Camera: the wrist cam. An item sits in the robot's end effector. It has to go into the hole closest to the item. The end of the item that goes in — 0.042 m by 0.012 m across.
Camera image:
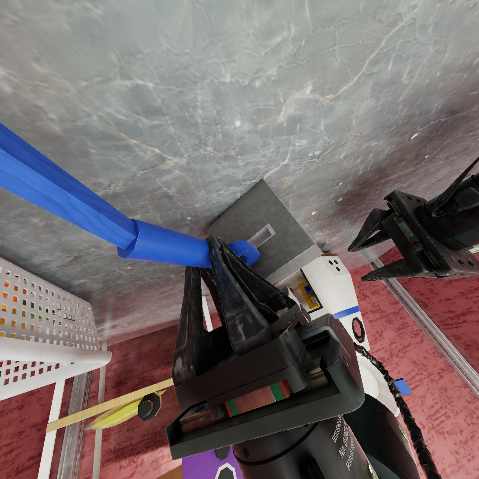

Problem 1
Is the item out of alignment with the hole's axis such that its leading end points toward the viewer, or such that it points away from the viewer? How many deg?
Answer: away, 6°
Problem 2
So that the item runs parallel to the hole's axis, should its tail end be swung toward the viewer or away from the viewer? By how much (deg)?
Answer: away, 6°
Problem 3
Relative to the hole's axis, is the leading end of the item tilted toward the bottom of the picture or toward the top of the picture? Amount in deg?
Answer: up, 4°
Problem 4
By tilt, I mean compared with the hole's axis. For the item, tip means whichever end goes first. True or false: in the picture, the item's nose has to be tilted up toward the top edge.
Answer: False
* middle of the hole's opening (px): (253, 242)
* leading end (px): (246, 262)
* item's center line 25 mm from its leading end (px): (232, 259)
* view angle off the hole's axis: 36°
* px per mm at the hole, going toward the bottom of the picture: 0.9
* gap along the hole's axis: 5.5 mm
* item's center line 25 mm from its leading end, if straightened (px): (231, 256)
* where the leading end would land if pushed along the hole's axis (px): (248, 263)
